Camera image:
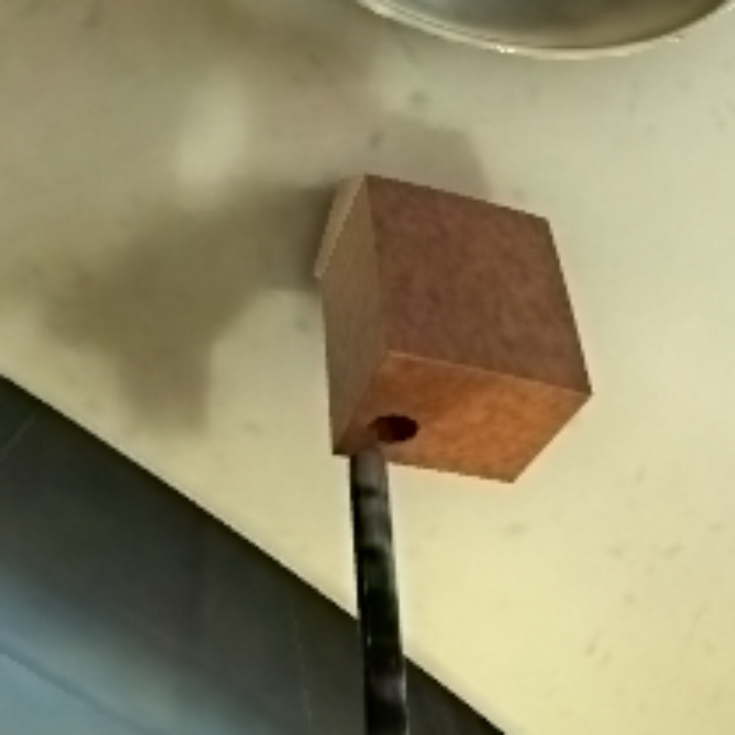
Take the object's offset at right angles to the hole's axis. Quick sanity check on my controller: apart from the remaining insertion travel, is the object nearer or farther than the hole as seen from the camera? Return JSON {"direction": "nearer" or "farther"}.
{"direction": "farther"}

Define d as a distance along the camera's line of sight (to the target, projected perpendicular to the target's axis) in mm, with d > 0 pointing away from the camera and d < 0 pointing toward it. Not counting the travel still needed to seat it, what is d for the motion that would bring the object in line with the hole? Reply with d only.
-4.1

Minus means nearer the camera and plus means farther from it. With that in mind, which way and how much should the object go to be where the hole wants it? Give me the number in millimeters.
-4.1 mm

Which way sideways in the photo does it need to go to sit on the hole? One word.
right

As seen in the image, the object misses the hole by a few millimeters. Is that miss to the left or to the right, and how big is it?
To the left, 6.1 mm
